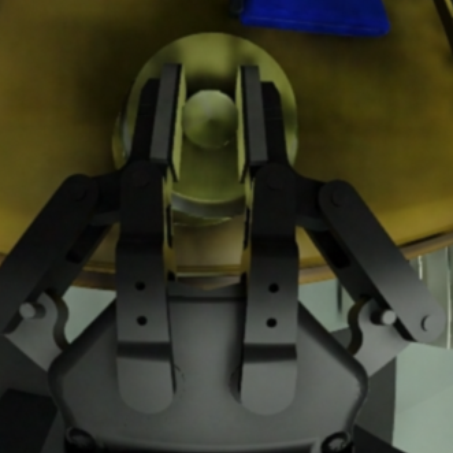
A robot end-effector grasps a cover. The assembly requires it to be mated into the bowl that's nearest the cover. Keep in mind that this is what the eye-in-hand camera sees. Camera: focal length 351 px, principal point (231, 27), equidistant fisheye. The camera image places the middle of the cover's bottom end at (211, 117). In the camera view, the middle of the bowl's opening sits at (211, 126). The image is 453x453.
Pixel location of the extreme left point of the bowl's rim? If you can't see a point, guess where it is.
(124, 116)
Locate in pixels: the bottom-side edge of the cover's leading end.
(210, 200)
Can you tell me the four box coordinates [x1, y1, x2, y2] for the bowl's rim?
[124, 50, 290, 211]
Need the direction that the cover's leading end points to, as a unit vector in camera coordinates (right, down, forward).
[-0.03, 0.23, 0.97]
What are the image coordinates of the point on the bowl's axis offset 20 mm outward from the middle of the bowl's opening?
(220, 113)
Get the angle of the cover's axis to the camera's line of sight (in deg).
2
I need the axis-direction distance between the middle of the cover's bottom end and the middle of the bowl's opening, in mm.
18.2
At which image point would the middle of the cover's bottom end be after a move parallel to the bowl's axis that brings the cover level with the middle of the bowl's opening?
(204, 128)
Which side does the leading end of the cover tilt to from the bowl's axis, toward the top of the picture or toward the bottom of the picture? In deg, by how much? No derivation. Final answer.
20 degrees up
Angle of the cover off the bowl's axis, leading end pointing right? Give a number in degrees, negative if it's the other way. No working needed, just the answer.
12
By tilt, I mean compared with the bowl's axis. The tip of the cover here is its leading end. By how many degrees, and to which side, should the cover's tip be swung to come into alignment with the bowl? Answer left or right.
12 degrees, left
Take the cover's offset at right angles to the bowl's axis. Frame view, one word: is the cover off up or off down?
down
